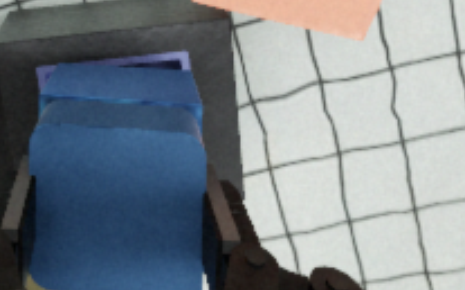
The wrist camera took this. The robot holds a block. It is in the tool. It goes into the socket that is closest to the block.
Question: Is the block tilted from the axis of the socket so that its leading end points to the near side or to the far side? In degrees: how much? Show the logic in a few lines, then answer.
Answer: If it were straight, the block would be seen about 35° from end-on
It's seen about 26° from end-on
Its back end leans 35 - 26 = 9° to the near side, so its leading end points to the far side
Answer: far side, 9°
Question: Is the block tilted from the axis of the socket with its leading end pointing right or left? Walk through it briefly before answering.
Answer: Leading end at (122, 132)
50 mm back along its center line: (115, 199)
If it were straight, that would be at (127, 222)
The difference has a component of 10.6 px left
At about 2.86 px/mm, that's 10.6 / 2.86 = 3.7 mm
Its back end leans asin(3.7 / 50) = 4° that way, so its leading end points right
Answer: right
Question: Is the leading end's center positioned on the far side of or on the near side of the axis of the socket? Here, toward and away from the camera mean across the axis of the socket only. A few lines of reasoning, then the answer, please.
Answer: Leading end at (122, 132), socket at (120, 127)
Gap along the axis ≈ 9.6 mm
Pushed straight in, it lands at (121, 119)
Its miss has a component of 7.7 px to the near side
Scale that way ≈ 1.86 px/mm
Offset = 7.7 / 1.86 = 4.1 mm
Answer: near side
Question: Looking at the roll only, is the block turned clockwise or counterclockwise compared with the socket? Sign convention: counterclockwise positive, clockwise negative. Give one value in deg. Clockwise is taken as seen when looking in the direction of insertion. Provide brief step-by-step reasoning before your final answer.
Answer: Across its leading end, its midline runs from (56, 127) to (190, 137)
Matched to the socket, that would run from (57, 135) to (189, 128)
So it's rolled about 8° clockwise
Answer: -8
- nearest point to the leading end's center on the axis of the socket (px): (121, 140)
